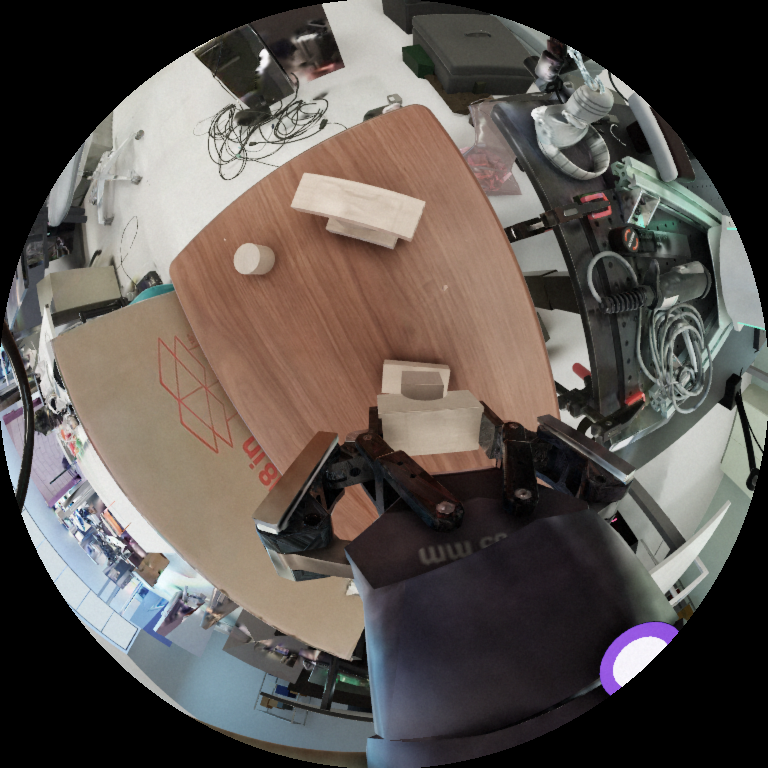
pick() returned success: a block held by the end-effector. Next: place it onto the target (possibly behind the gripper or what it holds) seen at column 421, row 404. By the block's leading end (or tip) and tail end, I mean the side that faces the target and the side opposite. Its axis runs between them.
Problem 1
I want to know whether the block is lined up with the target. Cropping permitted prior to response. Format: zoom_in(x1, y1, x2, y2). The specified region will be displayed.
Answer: zoom_in(340, 360, 500, 520)
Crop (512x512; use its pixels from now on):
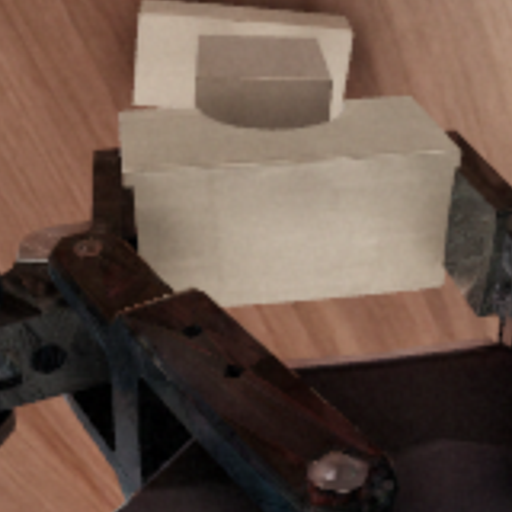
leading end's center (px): x=268, y=167
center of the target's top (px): x=261, y=143
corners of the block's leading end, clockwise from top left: x=119, y=109, x=411, y=94, x=400, y=218, x=125, y=237
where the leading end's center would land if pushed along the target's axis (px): x=267, y=155
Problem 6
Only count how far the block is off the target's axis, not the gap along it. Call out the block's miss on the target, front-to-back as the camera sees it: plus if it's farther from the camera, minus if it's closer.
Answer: +3.0 mm
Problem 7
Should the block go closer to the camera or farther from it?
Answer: Closer
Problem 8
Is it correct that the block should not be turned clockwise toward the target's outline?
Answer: No
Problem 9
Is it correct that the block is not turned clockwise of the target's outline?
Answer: Yes
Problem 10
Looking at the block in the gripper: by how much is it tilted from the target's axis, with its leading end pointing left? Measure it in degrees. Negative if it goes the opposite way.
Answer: +7
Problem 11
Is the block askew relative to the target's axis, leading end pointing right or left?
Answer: left
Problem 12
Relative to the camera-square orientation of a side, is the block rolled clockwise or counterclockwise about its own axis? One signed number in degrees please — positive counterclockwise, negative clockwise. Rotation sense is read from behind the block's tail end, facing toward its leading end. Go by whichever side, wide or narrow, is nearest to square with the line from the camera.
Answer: -22
